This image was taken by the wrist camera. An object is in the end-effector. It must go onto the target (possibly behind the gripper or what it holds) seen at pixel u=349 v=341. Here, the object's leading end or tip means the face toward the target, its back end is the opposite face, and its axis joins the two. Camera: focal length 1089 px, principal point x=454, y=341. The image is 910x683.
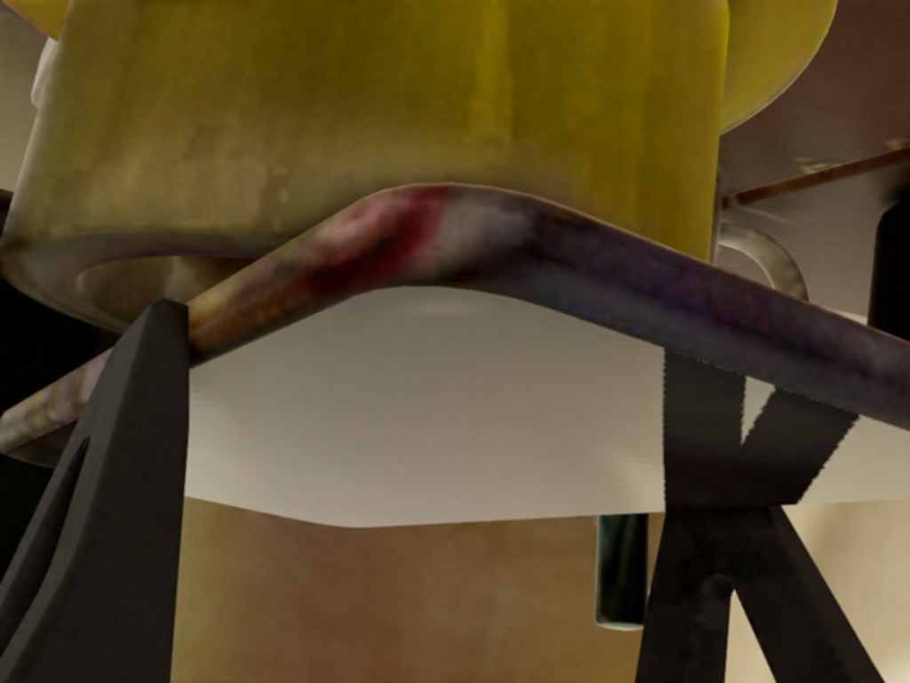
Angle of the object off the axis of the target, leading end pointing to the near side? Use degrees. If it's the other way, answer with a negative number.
-5
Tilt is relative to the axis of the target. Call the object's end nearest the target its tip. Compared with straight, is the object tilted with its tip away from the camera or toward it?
It's tilted with its tip away from the camera.
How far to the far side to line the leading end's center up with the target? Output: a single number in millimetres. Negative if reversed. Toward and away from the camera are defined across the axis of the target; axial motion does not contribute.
-6
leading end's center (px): x=379, y=412
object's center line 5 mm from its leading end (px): x=373, y=446
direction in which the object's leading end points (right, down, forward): [0.14, -0.95, 0.29]
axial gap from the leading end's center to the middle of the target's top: 8 mm
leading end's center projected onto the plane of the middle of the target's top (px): x=389, y=356
